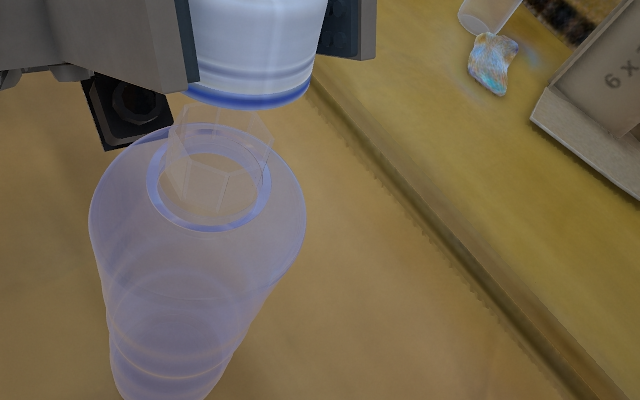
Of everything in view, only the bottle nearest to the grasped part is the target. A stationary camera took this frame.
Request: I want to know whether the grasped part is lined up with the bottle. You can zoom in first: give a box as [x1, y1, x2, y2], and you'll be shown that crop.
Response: [70, 0, 400, 330]
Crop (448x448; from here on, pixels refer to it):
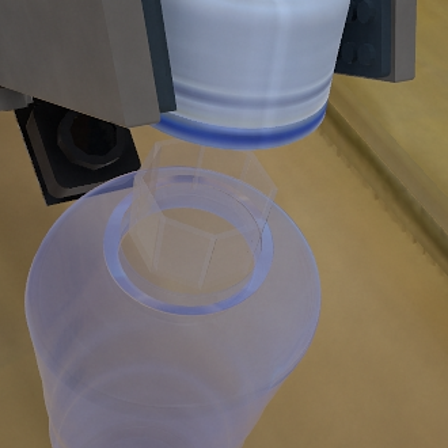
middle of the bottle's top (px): (210, 183)
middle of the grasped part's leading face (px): (223, 89)
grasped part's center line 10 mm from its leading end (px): (229, 29)
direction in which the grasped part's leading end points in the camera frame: [-0.23, 0.68, 0.69]
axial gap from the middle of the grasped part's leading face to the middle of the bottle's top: 26.1 mm
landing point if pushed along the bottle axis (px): (199, 193)
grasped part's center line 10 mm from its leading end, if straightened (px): (235, 36)

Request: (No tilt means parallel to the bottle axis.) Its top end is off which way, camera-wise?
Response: Away from the camera.

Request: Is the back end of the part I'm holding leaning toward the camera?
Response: No.

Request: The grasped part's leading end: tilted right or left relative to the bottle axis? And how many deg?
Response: right, 6°

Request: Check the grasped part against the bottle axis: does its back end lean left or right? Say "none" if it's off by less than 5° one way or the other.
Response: left

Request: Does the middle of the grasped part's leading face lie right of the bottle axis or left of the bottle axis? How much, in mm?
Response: left, 1.5 mm

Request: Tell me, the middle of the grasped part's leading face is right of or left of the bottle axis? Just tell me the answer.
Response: left

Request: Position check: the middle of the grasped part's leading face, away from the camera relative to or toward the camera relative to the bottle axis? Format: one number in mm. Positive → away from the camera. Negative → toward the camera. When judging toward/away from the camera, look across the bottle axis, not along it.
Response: -3.4
